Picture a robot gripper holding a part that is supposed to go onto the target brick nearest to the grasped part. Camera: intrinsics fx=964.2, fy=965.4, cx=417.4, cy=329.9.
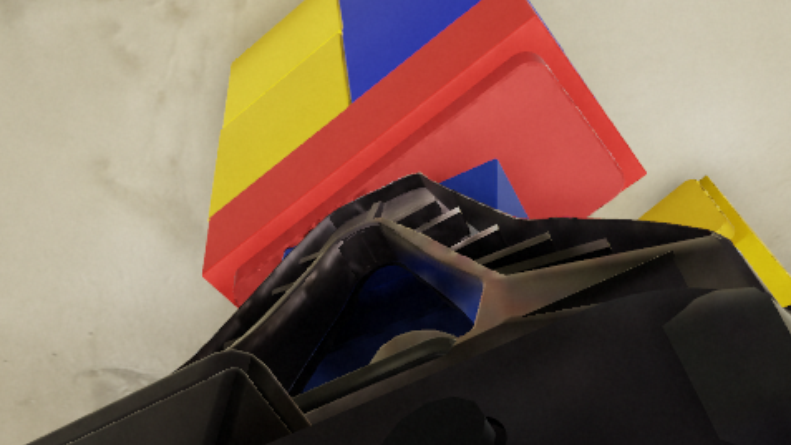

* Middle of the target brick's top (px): (426, 240)
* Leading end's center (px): (441, 296)
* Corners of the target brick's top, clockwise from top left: (222, 293), (537, 51), (634, 187), (336, 394)
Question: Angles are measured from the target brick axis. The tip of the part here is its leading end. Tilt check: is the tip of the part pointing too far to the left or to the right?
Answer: right
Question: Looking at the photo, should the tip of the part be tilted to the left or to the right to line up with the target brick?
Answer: To the left.
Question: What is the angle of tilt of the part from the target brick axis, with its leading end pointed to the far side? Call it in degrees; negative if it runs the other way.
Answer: 0
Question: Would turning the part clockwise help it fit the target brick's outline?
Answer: No.
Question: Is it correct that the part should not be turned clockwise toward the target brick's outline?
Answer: Yes
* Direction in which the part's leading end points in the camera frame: [0.07, -0.61, 0.79]
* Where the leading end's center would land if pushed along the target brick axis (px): (428, 240)
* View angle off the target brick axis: 31 degrees
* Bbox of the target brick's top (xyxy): [222, 51, 634, 394]
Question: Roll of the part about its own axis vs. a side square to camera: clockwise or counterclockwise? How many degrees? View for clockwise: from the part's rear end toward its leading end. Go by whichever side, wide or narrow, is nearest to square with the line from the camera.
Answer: Counterclockwise, 31 degrees
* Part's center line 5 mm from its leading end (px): (440, 317)
